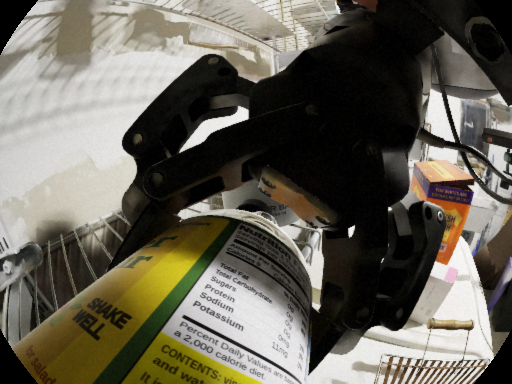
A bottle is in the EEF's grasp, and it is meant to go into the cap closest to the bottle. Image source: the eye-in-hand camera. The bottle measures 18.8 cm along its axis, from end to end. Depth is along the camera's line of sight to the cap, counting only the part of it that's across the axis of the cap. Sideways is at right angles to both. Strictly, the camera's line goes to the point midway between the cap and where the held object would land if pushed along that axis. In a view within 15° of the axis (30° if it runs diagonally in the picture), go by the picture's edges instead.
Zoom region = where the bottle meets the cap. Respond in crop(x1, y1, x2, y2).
crop(170, 180, 320, 330)
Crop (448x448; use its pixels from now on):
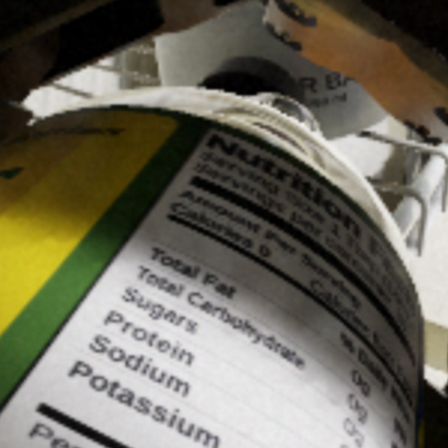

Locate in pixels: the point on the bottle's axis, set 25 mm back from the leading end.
[244, 191]

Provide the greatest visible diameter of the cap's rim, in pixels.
110

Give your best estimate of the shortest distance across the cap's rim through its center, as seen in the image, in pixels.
89

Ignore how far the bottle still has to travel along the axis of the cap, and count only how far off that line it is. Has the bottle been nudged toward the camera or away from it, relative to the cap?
Toward it

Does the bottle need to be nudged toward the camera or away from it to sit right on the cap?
Away from it

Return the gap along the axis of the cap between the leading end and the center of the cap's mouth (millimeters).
5

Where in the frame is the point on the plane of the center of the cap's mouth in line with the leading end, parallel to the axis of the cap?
[276, 130]

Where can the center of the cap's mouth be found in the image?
[241, 126]

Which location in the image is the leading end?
[271, 140]

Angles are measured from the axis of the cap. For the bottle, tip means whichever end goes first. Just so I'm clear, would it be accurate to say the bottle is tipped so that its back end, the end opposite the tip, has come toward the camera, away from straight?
Yes

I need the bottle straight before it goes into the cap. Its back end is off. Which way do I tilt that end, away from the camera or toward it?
Away from the camera.

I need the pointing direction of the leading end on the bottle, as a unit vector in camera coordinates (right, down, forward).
[0.24, -0.25, 0.94]

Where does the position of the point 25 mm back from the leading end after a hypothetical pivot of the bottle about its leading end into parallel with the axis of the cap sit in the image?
[238, 202]
